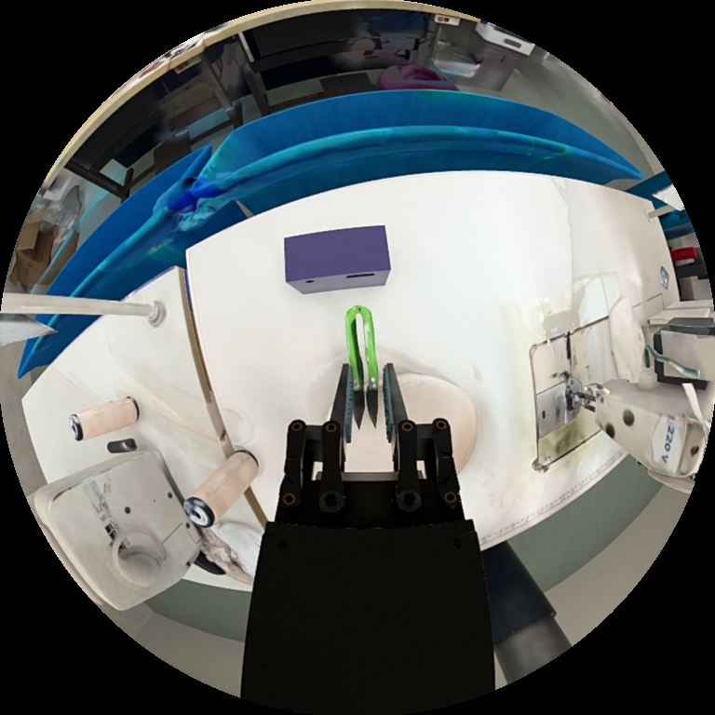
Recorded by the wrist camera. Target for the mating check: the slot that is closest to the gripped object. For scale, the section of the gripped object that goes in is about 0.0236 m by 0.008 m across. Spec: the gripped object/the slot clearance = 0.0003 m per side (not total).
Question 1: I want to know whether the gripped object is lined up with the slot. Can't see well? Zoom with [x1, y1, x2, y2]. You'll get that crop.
[260, 250, 430, 420]
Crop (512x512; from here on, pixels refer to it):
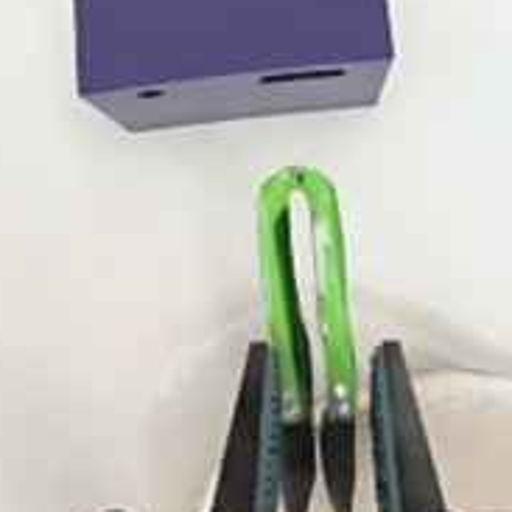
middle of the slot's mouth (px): (302, 76)
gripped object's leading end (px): (293, 166)
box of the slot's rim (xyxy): [259, 69, 345, 83]
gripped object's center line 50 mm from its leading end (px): (311, 350)
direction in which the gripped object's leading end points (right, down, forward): [-0.10, -0.99, -0.07]
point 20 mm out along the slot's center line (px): (309, 145)
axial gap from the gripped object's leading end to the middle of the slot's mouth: 25.6 mm
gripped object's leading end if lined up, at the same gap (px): (311, 165)
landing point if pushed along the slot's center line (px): (284, 75)
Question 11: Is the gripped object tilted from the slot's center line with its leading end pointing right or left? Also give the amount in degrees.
0°
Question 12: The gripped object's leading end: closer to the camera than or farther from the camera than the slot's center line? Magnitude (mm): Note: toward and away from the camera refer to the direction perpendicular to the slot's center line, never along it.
Can't tell exactly from this view: somewhere between 7.0 mm closer and 6.0 mm farther. A closer look or another angle would help.
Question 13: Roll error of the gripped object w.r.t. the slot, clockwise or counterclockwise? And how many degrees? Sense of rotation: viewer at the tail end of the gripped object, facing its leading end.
clockwise, 2°
